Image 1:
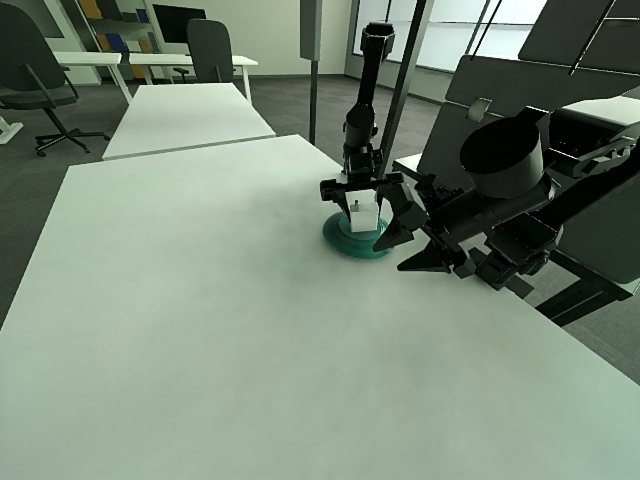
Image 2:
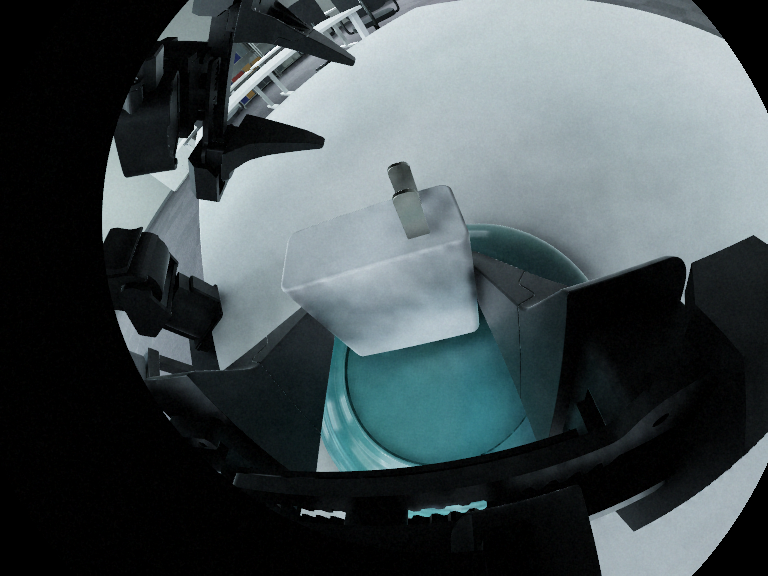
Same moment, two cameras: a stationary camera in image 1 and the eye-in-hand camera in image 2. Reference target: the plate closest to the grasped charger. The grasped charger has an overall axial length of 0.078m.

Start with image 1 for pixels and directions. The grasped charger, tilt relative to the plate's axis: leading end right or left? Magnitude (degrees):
9° right
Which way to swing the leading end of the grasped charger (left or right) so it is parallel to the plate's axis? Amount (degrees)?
9° left
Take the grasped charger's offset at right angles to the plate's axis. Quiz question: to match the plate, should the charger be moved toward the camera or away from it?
Away from it
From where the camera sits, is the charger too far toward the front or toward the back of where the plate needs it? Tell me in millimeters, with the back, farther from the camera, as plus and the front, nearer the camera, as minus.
-14.7 mm
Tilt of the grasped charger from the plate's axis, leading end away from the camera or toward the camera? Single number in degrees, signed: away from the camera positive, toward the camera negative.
7
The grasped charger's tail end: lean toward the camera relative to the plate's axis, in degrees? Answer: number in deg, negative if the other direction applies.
7
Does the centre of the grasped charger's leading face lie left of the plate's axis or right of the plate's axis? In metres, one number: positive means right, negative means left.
0.0103
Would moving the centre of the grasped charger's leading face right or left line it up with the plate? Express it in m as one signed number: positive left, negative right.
0.0103
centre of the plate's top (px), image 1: [359, 225]
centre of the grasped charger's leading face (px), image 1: [363, 227]
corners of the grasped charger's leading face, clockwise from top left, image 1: [350, 224], [374, 222], [376, 230], [351, 232]
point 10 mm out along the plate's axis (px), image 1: [360, 222]
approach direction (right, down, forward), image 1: [-0.06, 0.71, 0.70]
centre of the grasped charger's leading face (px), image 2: [413, 320]
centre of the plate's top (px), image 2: [437, 356]
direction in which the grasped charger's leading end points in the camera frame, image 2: [0.32, 0.51, 0.80]
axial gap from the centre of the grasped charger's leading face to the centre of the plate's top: 0.0092 m
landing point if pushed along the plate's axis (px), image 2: [420, 326]
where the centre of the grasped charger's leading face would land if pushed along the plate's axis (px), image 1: [362, 230]
